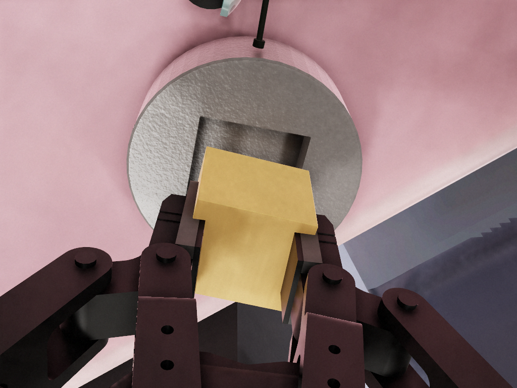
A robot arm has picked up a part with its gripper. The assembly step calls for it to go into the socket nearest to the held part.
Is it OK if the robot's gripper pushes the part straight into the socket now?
Not yet. Roll the part 3° counterclockwise, as seen from its rear end. Then push it straight in.
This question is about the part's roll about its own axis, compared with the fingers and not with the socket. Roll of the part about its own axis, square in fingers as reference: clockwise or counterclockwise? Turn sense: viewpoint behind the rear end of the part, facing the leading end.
clockwise
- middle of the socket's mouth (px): [245, 174]
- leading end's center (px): [245, 199]
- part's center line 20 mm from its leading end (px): [244, 233]
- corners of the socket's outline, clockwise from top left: [199, 116], [311, 137], [285, 226], [183, 208]
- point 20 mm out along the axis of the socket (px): [246, 201]
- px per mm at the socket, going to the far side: 2.4
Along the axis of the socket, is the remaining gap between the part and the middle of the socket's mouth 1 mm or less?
no
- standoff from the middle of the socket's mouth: 18.9 mm
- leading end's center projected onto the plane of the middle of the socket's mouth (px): [245, 174]
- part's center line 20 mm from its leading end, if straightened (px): [247, 232]
